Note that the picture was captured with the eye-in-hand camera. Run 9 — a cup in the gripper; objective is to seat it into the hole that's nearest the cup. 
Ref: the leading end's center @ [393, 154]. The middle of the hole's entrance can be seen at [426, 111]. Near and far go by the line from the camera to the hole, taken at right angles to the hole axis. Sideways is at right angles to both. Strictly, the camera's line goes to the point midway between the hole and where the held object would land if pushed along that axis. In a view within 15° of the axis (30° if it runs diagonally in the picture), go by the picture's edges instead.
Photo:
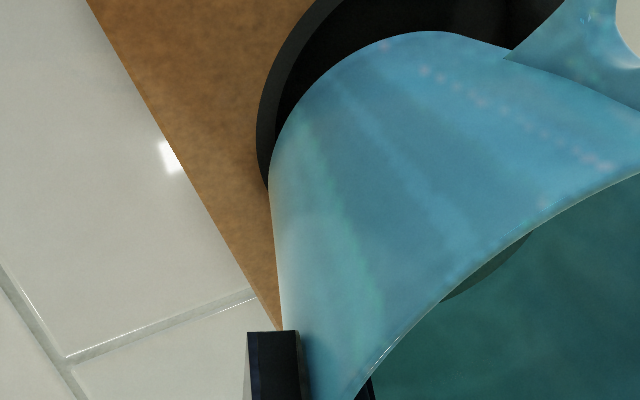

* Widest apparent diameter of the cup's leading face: 268 px
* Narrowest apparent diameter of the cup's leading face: 196 px
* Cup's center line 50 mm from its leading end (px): [516, 304]
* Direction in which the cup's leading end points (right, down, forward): [-0.35, -0.58, 0.74]
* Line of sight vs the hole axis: 43°
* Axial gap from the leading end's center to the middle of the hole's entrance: 3.2 mm
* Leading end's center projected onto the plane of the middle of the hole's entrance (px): [387, 147]

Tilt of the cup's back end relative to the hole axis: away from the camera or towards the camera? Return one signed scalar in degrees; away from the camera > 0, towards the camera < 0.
-1

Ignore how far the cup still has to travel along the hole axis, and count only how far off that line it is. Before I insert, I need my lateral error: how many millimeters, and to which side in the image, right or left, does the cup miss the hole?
11.9 mm, left
